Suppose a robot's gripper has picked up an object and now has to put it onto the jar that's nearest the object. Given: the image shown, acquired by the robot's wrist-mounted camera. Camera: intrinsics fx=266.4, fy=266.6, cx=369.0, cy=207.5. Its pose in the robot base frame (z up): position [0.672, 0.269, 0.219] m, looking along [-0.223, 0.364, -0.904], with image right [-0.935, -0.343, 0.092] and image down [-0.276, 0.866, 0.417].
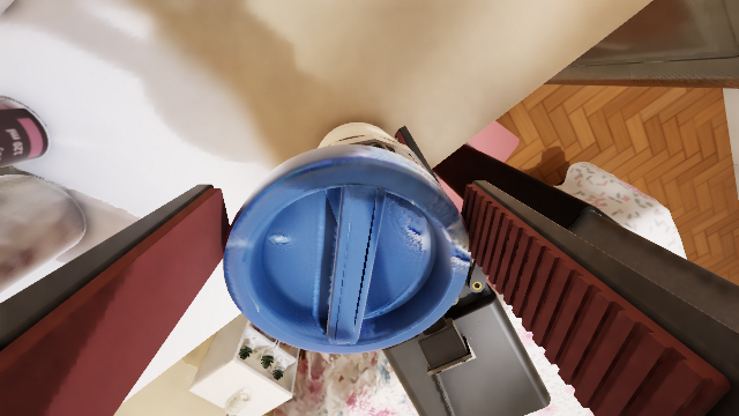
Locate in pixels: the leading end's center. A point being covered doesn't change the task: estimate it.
[351, 249]
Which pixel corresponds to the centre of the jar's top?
[368, 212]
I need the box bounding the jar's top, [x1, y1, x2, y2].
[294, 141, 438, 271]
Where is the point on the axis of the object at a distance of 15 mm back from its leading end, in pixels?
[352, 274]
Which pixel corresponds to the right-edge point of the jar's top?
[439, 203]
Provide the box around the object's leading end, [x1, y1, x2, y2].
[238, 143, 455, 321]
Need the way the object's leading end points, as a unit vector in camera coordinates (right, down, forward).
[-0.09, -0.47, 0.88]
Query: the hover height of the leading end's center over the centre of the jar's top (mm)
34.9 mm
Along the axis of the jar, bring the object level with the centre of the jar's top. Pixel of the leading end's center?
[349, 212]
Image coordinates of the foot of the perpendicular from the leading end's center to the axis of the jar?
[375, 249]
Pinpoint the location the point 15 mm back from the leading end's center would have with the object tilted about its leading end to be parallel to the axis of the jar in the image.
[352, 272]
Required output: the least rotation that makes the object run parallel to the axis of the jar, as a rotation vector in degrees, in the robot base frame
[3, 1, 0]
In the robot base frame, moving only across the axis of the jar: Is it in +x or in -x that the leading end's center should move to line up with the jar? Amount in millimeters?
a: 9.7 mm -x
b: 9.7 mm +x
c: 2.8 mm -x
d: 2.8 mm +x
a
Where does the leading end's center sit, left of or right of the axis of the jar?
Left
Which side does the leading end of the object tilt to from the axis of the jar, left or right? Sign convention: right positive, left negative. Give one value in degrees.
+1
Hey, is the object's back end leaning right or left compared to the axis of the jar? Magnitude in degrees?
Left, 1°
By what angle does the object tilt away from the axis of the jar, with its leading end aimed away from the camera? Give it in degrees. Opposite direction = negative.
-3
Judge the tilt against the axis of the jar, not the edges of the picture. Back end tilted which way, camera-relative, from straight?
Away from the camera.
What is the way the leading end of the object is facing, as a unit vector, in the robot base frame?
[0.02, -0.06, -1.00]
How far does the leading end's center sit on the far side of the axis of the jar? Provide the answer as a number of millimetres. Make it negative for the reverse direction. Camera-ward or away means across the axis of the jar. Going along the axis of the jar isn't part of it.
-1.8
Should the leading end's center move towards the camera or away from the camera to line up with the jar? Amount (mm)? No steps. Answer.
Away, 1.8 mm
